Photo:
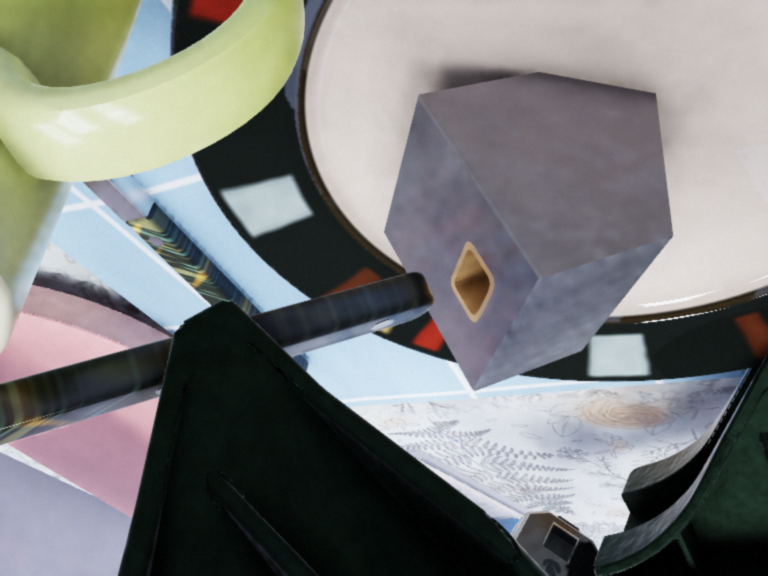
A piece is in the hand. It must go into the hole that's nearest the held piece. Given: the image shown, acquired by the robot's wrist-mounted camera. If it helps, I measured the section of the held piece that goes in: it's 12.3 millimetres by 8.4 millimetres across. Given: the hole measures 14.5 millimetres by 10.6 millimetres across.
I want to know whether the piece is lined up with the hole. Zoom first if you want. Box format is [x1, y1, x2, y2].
[290, 110, 620, 440]
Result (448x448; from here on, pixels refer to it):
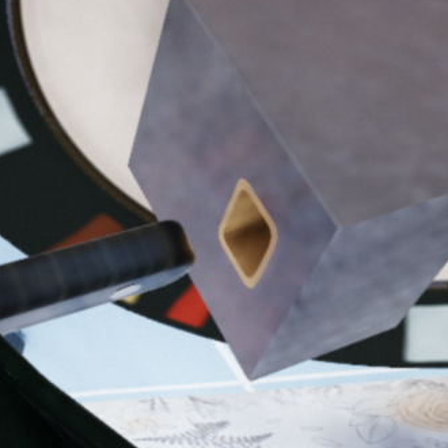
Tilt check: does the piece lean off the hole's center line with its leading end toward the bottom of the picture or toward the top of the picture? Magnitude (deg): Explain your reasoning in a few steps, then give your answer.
Leading end at [184, 247]
20 mm back along its center line: [77, 278]
If it were straight, that would be at [75, 281]
The difference has a component of 2.1 px toward the top of the picture
At about 6.29 px/mm, that's 2.1 / 6.29 = 0.3 mm
Its tail end leans asin(0.3 / 20) = 1° that way, so its leading end points toward the bottom of the picture
Answer: down, 1°
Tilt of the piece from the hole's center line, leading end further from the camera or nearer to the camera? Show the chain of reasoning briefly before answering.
Leading end at [184, 247]
20 mm back along its center line: [77, 278]
If it were straight, that would be at [75, 281]
The difference has a component of 2.2 px nearer to the camera
At about 1.89 px/mm, that's 2.2 / 1.89 = 1.2 mm
Its tail end leans asin(1.2 / 20) = 3° that way, so its leading end points further from the camera
Answer: further
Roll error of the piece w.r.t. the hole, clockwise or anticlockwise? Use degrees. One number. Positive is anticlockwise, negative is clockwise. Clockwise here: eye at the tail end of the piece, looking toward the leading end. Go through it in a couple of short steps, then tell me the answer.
Across its leading end, its midline runs from [175, 226] to [194, 269]
Matched to the hole, that would run from [173, 229] to [195, 267]
So it's rolled about 13° clockwise
Answer: -13
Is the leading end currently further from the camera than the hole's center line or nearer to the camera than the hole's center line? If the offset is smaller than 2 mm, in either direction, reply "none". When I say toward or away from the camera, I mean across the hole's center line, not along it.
further
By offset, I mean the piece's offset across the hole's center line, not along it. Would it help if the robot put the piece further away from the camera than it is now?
No
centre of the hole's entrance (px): [246, 235]
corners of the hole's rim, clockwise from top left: [242, 184], [274, 235], [250, 283], [221, 235]
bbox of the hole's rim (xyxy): [221, 184, 274, 283]
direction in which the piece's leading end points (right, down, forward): [0.88, -0.24, 0.41]
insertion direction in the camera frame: [0.89, -0.27, 0.36]
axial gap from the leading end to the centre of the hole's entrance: 9.4 mm
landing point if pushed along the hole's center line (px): [232, 233]
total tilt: 4°
